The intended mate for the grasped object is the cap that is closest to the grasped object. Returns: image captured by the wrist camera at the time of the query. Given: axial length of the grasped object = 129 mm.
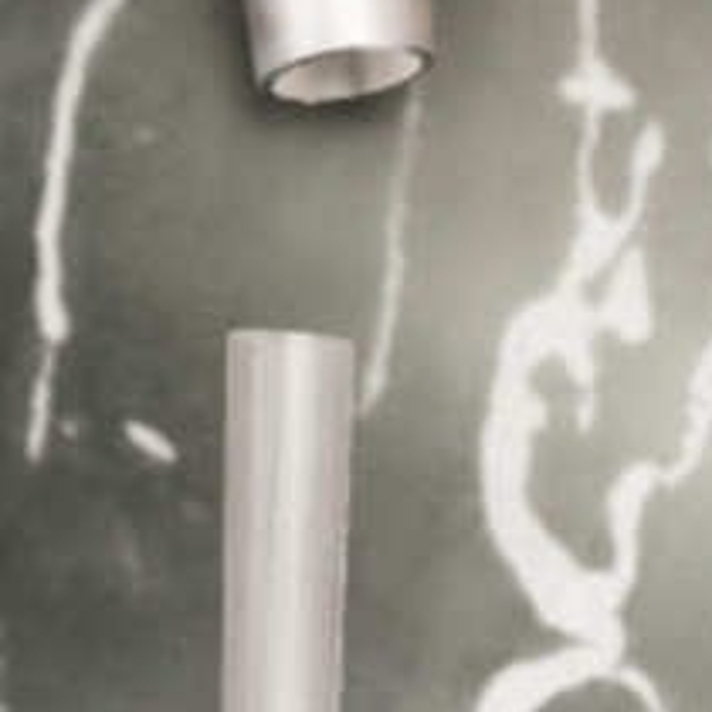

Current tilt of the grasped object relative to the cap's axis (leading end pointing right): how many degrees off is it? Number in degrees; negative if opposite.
12.3
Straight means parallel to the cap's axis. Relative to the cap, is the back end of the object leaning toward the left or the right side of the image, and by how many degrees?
Toward the left side, 12.3 degrees
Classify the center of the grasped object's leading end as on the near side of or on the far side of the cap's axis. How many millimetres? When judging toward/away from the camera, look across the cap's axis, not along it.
2 mm to the far side
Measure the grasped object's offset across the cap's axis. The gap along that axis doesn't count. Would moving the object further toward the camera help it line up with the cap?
Yes
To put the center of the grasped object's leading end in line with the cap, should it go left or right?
Right
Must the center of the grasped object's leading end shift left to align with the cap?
No
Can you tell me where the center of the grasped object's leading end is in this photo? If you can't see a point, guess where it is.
(291, 339)
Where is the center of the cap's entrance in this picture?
(347, 76)
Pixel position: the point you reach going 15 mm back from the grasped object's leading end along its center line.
(285, 529)
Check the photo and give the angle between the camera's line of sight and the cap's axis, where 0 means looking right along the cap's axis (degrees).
76.5
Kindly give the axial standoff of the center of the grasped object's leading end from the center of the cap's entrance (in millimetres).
17
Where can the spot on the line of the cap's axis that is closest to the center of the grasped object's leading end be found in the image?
(382, 322)
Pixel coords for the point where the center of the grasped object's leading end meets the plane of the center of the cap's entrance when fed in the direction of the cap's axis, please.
(252, 97)
